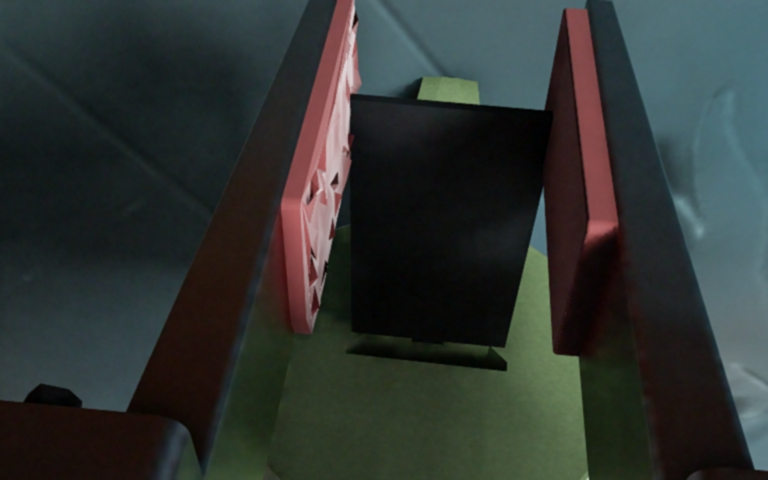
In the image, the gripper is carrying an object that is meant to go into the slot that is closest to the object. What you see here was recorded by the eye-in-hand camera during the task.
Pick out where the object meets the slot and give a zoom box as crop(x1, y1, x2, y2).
crop(270, 10, 700, 440)
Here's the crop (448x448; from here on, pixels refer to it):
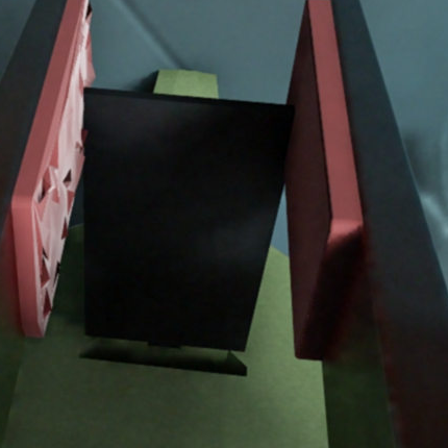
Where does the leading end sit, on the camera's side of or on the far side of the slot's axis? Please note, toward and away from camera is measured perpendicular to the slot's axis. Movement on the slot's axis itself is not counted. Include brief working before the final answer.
Leading end at [164, 343], slot at [163, 354]
Gap along the axis ≈ 0.1 mm
Pushed straight in, it lands at [164, 343]
Its miss has a component of 10.8 px away from the camera
Scale that way ≈ 4.48 px/mm
Offset = 10.8 / 4.48 = 2.4 mm
=> far side
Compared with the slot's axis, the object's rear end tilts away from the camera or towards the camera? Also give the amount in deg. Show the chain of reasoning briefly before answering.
Leading end at [164, 343]
50 mm back along its center line: [187, 136]
If it were straight, that would be at [192, 132]
The difference has a component of 4.6 px towards the camera
At about 4.61 px/mm, that's 4.6 / 4.61 = 1.0 mm
Its rear end leans asin(1.0 / 50) = 1° that way, so its leading end points away from the camera
=> towards, 1°
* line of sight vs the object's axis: 35°
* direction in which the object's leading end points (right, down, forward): [-0.02, 0.67, 0.74]
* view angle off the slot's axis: 36°
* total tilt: 1°
